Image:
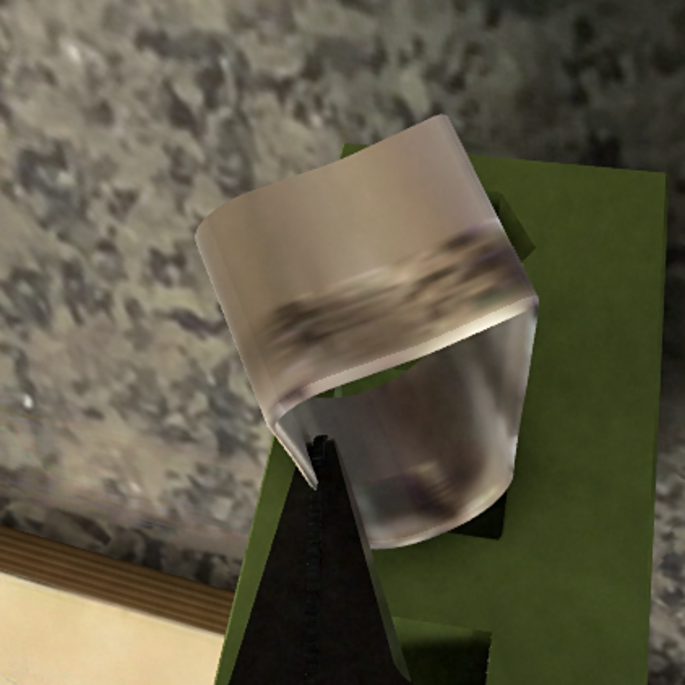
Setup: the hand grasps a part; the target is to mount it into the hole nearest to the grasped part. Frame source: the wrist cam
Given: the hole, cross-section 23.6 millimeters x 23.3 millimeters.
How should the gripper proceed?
Tilt the part's tail end 5° to the right and 16° further from the camera, pivoting on its leading end. Twist it 30° clockwise, as seen from its tail end. Shift the part 1.3 mm to the right and 6.8 mm further from the camera. Then slide it straight in.
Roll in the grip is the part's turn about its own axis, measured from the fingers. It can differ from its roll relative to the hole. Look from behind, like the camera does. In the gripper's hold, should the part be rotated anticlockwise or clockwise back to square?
It should be rotated clockwise by 17 degrees.
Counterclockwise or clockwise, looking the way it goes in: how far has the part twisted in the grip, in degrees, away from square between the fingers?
counterclockwise, 17 degrees
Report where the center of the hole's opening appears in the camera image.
[417, 447]
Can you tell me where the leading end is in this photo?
[406, 461]
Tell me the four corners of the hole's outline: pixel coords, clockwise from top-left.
[340, 362], [521, 384], [502, 540], [308, 512]
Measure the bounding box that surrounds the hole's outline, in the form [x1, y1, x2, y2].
[308, 362, 521, 540]
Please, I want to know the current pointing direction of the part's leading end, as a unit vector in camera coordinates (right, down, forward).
[0.19, 0.38, 0.91]
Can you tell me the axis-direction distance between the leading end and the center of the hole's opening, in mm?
7.1 mm
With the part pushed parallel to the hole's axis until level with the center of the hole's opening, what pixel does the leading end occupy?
[405, 492]
